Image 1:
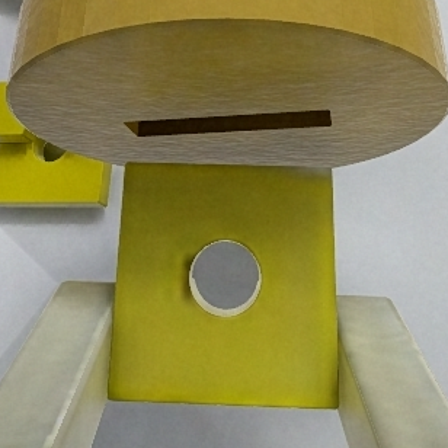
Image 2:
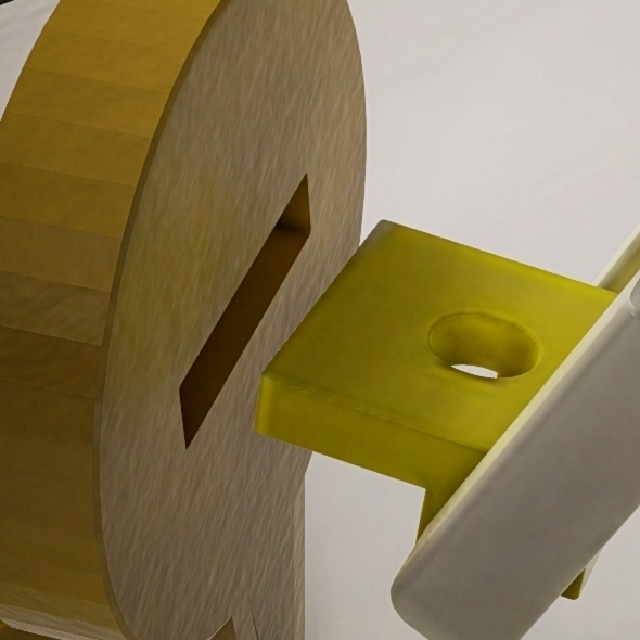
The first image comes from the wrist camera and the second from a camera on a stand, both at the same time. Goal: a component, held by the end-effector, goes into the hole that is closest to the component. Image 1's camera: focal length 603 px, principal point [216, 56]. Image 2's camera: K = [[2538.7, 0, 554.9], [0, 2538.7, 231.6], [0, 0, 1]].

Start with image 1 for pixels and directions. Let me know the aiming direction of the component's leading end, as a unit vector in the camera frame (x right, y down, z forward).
[0.03, -0.95, 0.31]
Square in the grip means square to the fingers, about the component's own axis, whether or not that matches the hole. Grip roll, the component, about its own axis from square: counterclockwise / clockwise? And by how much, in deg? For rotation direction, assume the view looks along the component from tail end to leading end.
counterclockwise, 1°
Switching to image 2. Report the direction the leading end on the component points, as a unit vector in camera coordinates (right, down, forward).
[-0.94, -0.30, 0.16]
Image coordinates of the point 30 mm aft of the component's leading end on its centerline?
[508, 380]
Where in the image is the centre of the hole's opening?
[249, 305]
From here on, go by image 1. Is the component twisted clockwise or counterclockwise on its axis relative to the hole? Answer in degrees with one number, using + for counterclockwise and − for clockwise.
-11
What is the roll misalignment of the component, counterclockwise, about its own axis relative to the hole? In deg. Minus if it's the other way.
-11
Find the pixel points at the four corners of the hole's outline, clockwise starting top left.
[122, 122], [330, 109], [332, 126], [137, 136]
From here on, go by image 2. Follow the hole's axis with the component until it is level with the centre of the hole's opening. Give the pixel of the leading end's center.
[249, 305]
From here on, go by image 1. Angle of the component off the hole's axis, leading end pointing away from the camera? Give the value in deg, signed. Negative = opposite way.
-7
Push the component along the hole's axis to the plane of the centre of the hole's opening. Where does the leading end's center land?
[228, 124]
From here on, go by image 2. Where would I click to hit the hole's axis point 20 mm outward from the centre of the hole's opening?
[375, 330]
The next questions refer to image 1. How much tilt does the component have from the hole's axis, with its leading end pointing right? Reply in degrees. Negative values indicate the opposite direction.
+1
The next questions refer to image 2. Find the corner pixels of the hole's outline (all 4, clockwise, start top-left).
[307, 171], [311, 232], [186, 451], [178, 388]
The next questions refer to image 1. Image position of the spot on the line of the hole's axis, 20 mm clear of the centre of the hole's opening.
[226, 203]
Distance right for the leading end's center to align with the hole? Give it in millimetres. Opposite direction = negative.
0
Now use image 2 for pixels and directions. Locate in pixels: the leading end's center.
[319, 319]
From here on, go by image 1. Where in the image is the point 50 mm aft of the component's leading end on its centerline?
[222, 395]
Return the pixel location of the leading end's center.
[228, 167]
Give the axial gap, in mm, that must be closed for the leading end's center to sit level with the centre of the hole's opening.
11 mm
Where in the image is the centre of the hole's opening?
[227, 124]
